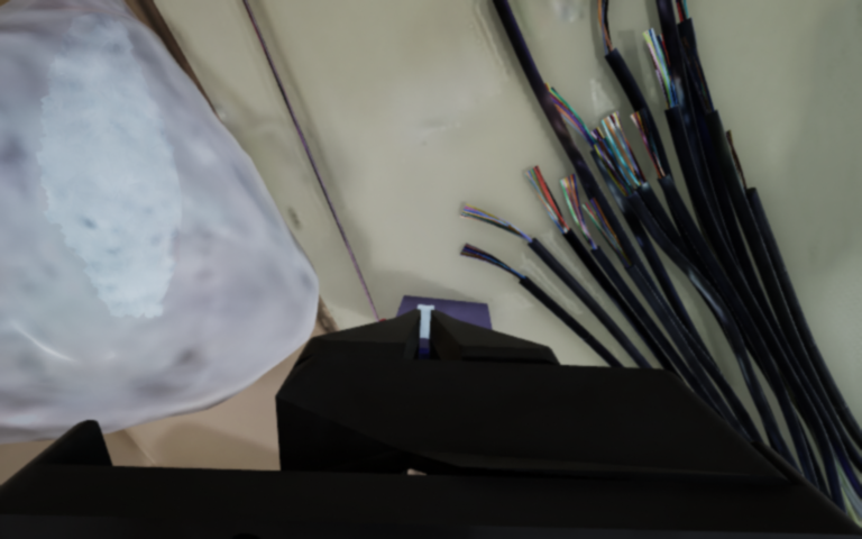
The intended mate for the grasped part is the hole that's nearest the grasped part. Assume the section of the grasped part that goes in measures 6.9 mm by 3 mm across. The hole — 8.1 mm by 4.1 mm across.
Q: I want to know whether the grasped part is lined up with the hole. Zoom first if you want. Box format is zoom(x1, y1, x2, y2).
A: zoom(370, 280, 490, 400)
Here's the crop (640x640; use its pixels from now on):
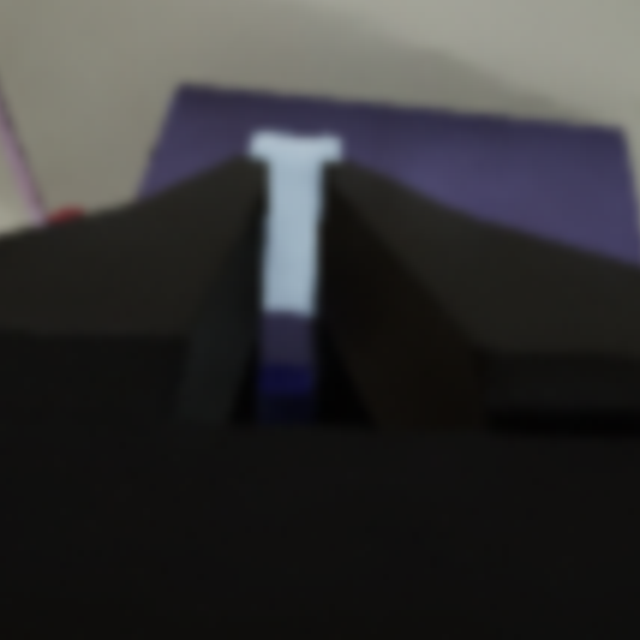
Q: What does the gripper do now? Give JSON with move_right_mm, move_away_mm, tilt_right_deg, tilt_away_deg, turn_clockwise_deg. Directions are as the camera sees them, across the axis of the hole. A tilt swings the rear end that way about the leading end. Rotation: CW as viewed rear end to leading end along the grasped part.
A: {"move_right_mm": -1.8, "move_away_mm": -1.6, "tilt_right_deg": 0, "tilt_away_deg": 0, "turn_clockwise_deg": -1}
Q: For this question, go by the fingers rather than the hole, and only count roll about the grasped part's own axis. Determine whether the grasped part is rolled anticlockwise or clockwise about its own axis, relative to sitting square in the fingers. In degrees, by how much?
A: Hard to tell from this view: somewhere between 19° clockwise and 10° anticlockwise. A closer look or another angle would help.
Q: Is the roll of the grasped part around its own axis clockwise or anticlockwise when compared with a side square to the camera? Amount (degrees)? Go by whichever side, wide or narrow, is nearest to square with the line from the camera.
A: Unclear from this view: probably between 26° clockwise and 3° anticlockwise. I'd look again from closer, or from another side.
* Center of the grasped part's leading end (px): [287, 308]
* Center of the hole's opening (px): [258, 376]
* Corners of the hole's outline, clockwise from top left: [210, 356], [312, 367], [308, 396], [202, 384]
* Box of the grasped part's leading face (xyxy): [241, 294, 333, 323]
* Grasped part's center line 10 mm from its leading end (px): [297, 190]
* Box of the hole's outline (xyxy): [202, 356, 312, 396]
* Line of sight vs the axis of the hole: 58°
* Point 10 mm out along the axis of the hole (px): [267, 259]
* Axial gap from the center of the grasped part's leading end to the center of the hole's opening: 5 mm
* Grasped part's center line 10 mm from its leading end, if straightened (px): [297, 190]
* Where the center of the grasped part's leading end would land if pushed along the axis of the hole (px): [282, 366]
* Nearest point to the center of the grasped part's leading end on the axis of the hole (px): [263, 317]
